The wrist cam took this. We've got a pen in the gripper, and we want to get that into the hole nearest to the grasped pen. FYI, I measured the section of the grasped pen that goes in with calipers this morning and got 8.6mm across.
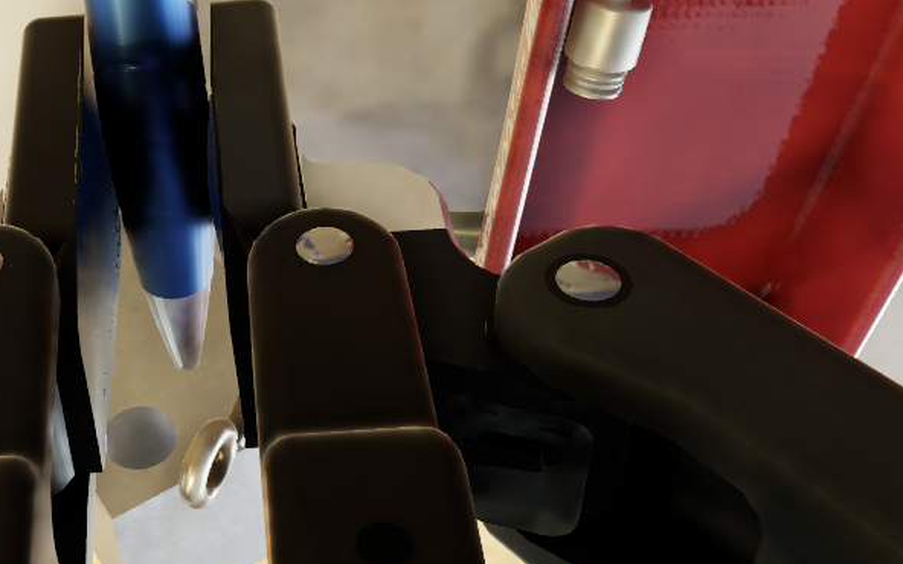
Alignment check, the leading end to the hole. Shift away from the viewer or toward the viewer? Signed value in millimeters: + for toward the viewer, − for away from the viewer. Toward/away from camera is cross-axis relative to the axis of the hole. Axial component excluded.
-4.5
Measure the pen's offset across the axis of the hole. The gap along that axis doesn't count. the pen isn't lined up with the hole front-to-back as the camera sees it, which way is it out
forward, toward the camera
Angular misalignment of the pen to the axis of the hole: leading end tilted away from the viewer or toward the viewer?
toward
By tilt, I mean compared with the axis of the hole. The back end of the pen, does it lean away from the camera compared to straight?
Yes
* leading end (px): x=187, y=364
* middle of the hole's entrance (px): x=140, y=437
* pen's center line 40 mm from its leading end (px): x=151, y=90
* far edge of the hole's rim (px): x=135, y=406
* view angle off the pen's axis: 43°
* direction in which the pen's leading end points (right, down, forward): [0.09, 0.72, 0.69]
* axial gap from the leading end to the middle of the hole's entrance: 20.1 mm
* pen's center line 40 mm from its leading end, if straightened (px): x=152, y=115
